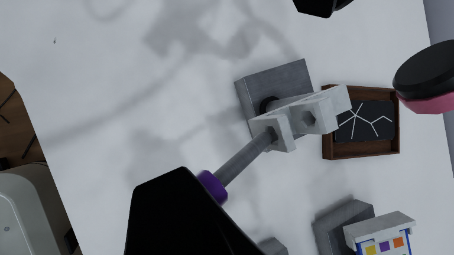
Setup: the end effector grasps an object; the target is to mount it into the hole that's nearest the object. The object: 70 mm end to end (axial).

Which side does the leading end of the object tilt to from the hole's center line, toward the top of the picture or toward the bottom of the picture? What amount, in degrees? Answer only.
up, 15°
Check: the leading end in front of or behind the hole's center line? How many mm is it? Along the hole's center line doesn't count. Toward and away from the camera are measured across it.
behind, 0.1 mm
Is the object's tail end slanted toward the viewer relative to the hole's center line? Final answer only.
yes
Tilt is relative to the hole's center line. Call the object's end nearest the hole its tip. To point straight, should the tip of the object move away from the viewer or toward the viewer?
toward
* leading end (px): (267, 135)
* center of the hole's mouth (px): (271, 135)
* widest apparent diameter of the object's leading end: 13 px
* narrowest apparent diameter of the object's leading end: 8 px
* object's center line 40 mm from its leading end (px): (211, 187)
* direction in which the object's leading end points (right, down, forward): [0.70, -0.53, 0.48]
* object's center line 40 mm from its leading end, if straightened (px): (196, 166)
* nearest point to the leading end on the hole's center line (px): (268, 136)
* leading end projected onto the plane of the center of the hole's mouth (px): (270, 134)
